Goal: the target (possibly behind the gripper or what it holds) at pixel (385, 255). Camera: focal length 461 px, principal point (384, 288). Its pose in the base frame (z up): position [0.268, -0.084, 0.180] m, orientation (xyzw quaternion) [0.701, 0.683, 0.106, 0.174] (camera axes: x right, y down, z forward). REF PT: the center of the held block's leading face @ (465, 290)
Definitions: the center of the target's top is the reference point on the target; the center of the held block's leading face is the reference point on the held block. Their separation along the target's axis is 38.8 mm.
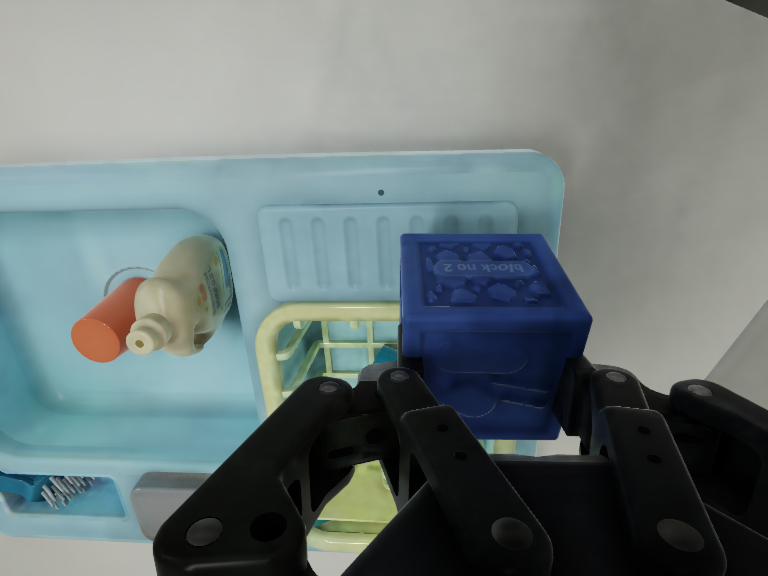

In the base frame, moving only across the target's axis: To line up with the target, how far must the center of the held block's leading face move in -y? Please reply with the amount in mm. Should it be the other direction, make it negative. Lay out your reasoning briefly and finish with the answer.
Move right ≈ -36.4 mm, along [0.05, 1.00, 0.00]
Move away from the camera ≈ -0.6 mm, along [1.00, -0.05, 0.00]
y: -36.4 × 1.0 + -0.6 × -0.05 = -36.4 mm
Final answer: 36.4
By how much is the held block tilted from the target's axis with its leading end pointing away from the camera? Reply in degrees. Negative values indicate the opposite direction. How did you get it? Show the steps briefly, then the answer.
Leading end at (465, 290)
50 mm back along its center line: (486, 378)
If it were straight, that would be at (477, 354)
The difference has a component of 25.0 px away from the camera
At about 2.73 px/mm, that's 25.0 / 2.73 = 9.2 mm
Its rear end leans asin(9.2 / 50) = 11° that way, so its leading end points toward the camera
Final answer: -11
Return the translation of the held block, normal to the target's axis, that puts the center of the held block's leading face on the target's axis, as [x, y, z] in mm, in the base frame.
[-2.4, -36.4, 0.0]
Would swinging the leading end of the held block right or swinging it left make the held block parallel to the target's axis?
Right
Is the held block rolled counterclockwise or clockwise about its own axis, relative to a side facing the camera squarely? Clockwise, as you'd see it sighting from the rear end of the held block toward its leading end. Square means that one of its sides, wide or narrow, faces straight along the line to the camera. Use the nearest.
Clockwise
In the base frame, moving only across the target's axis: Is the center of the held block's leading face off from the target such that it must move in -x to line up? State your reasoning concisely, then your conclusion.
Move right ≈ -36.4 mm, along [0.05, 1.00, 0.00]
Move away from the camera ≈ -0.6 mm, along [1.00, -0.05, 0.00]
x: -36.4 × 0.05 + -0.6 × 1.0 = -2.4 mm
Final answer: Yes
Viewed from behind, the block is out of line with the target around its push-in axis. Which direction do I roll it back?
Counterclockwise
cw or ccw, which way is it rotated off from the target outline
cw
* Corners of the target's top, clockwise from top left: (254, 206), (518, 200), (511, 302), (269, 303)
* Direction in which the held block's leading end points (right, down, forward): [0.02, -0.55, 0.83]
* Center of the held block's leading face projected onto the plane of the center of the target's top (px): (459, 259)
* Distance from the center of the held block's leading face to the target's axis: 36.5 mm
